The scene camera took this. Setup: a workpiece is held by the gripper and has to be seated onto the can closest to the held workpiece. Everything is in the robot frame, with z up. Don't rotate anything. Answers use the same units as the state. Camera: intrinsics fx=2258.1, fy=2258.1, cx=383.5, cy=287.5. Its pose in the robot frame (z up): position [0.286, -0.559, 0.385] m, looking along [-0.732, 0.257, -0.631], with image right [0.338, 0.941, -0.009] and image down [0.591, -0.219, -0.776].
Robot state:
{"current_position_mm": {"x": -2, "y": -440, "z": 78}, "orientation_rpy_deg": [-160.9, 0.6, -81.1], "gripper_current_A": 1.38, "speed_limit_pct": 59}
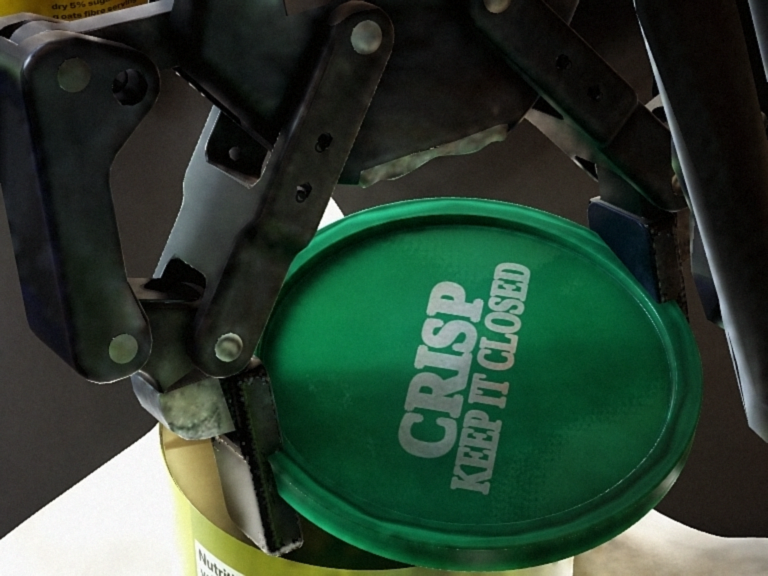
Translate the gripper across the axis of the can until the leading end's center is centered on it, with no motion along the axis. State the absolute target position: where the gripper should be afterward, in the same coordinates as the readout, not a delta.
{"x": -19, "y": -453, "z": 78}
